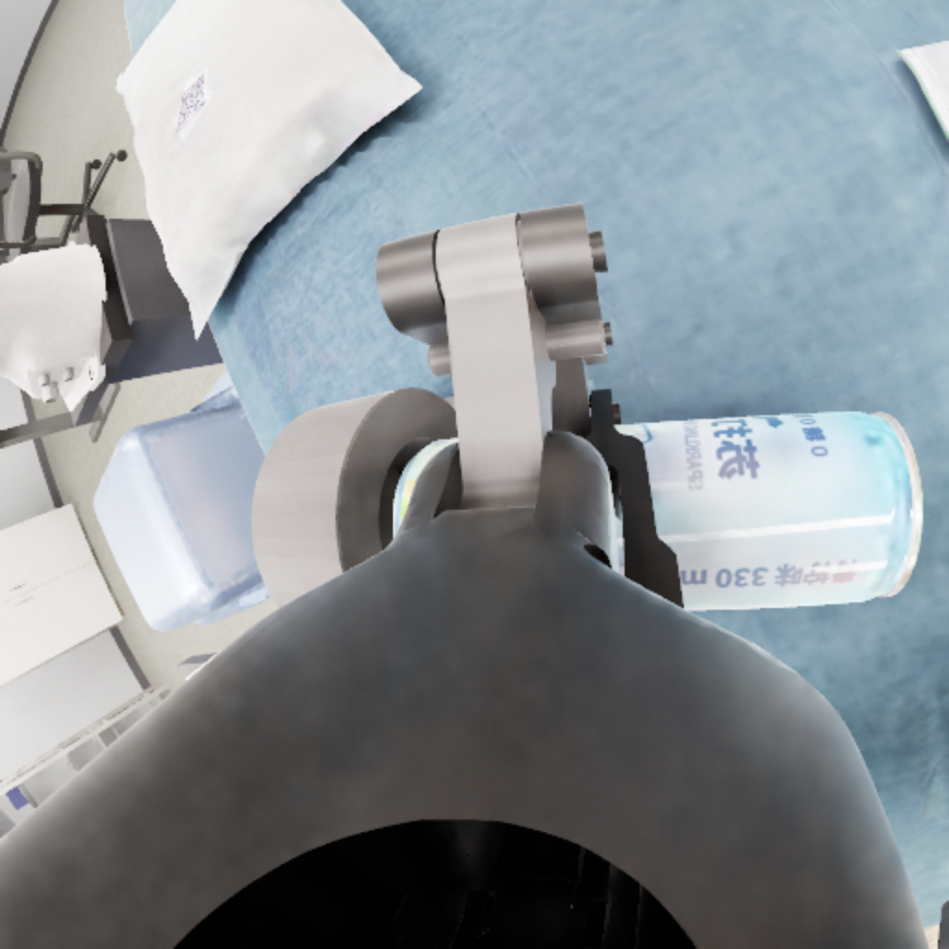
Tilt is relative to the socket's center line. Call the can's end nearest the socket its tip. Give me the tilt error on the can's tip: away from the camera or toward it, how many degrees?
Toward the camera, 5°

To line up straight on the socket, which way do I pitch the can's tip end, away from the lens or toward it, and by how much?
Away from the lens, 5°

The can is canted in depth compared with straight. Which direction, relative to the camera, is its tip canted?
Toward the camera

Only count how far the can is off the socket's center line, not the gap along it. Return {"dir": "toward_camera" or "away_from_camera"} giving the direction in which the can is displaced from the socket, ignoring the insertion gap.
{"dir": "toward_camera"}

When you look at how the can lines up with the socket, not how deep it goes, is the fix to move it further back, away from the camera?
Yes
